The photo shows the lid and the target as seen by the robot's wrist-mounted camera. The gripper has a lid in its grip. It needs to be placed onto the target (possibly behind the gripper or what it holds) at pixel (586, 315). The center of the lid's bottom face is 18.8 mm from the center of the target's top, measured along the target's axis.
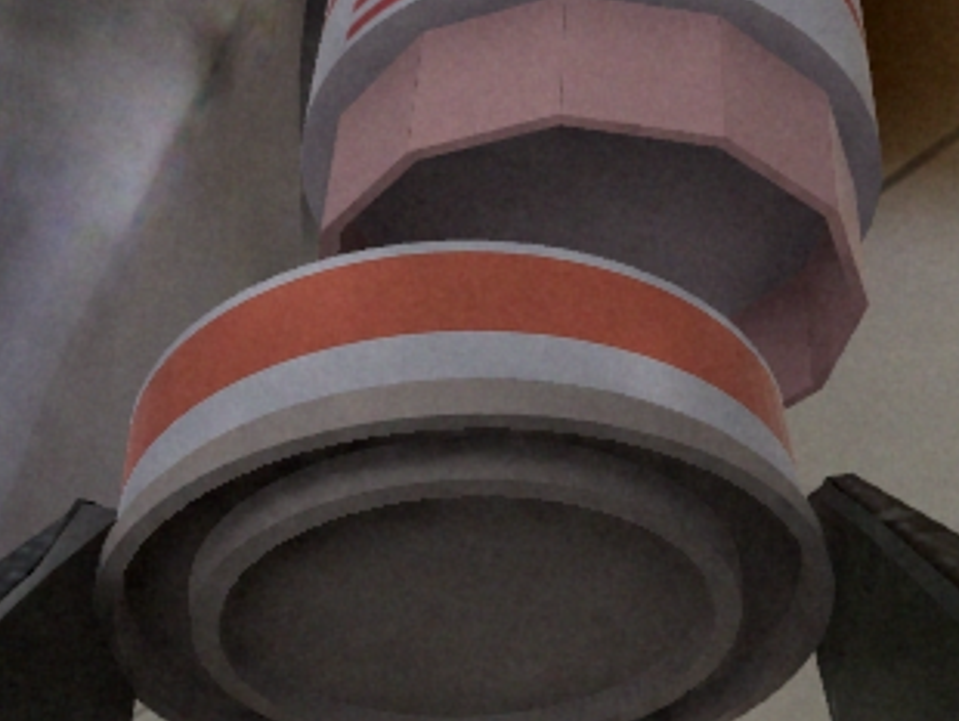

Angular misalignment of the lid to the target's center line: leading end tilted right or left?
left
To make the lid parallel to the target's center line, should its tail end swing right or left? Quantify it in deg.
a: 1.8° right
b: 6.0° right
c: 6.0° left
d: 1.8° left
c
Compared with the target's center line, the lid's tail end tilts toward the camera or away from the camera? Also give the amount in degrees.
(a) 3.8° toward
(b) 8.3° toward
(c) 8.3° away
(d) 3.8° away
a
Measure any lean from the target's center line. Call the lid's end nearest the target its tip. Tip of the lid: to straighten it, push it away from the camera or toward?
Toward
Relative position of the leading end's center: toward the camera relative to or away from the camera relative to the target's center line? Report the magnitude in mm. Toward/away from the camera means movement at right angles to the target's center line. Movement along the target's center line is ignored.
2.9 mm away
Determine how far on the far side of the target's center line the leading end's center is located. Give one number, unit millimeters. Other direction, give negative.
+2.9
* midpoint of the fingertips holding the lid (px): (464,482)
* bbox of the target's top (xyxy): [313, 118, 864, 461]
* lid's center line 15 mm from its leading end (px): (468,591)
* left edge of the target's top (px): (310,301)
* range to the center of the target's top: 16.2 cm
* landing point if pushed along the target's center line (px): (475,325)
